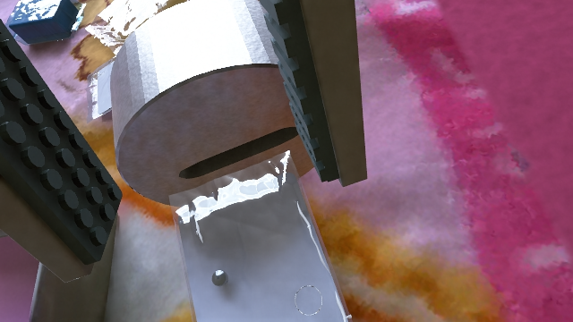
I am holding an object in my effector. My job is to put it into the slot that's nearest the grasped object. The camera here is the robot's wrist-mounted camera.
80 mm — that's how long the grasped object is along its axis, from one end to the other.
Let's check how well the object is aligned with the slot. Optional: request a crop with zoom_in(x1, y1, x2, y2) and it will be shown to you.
zoom_in(90, 12, 400, 322)
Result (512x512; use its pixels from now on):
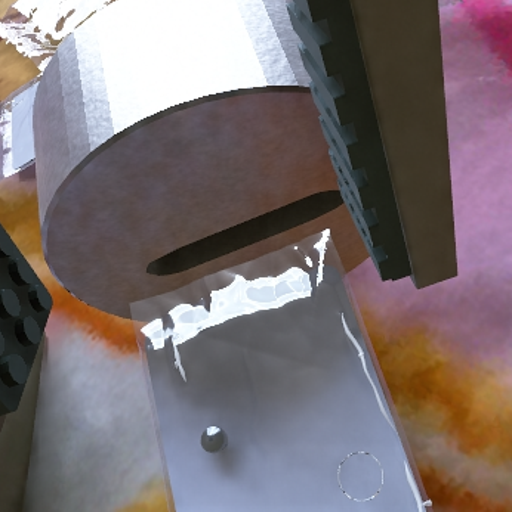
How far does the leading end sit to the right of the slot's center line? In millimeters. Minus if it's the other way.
-4.7
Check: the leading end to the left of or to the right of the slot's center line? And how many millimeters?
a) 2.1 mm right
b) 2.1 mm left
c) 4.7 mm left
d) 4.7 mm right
c
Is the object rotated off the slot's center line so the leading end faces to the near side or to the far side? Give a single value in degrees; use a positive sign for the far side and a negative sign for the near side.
-6
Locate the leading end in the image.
(228, 266)
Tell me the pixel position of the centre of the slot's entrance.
(246, 234)
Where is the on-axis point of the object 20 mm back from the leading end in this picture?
(257, 372)
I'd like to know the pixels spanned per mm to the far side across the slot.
3.0
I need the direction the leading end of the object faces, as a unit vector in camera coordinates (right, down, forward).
[-0.30, -0.86, 0.42]
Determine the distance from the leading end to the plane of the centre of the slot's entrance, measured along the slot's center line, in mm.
5.4 mm
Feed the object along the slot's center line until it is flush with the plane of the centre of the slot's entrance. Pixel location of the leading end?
(222, 241)
